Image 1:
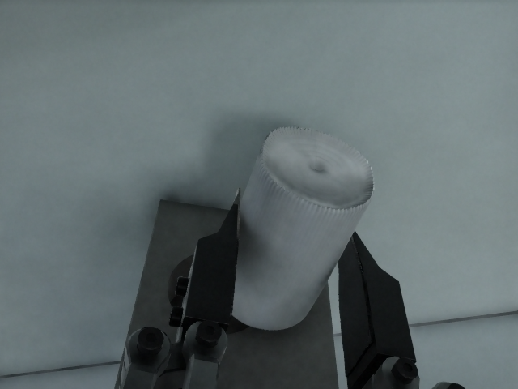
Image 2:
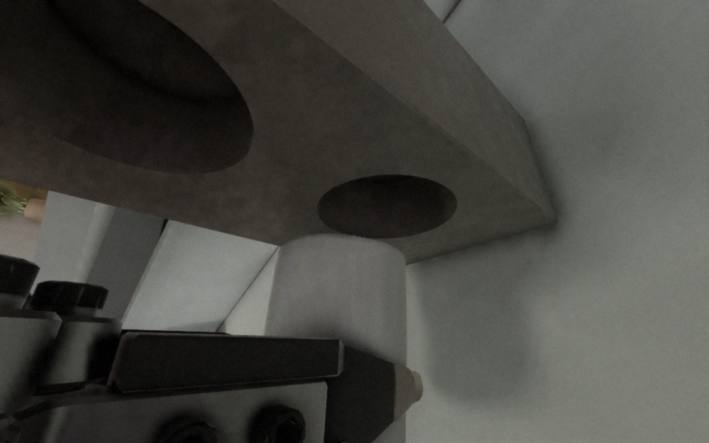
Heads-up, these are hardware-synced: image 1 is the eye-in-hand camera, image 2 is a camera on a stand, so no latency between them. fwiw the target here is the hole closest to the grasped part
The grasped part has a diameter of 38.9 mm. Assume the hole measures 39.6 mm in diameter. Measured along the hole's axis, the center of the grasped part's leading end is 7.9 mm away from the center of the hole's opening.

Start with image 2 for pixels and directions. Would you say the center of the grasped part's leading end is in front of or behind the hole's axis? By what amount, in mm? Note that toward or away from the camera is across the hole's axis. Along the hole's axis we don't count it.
behind, 10.3 mm
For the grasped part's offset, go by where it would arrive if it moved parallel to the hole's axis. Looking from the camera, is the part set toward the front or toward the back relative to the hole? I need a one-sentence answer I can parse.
It is set toward the back.
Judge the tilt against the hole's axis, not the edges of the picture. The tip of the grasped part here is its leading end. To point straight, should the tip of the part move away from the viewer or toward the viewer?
away
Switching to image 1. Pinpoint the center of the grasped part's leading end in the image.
[263, 288]
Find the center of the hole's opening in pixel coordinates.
[218, 289]
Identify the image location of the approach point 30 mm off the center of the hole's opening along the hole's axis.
[229, 237]
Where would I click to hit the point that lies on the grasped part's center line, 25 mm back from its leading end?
[282, 245]
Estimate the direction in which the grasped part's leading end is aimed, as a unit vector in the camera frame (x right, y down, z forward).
[-0.26, 0.71, 0.66]
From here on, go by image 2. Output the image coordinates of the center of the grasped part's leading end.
[342, 252]
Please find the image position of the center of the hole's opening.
[385, 213]
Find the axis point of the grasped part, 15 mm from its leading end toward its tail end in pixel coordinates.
[339, 302]
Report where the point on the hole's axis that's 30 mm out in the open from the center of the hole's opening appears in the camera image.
[392, 325]
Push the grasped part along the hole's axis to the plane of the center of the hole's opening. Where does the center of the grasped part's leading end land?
[343, 228]
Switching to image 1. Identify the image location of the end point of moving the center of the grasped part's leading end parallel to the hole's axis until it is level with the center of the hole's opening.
[259, 300]
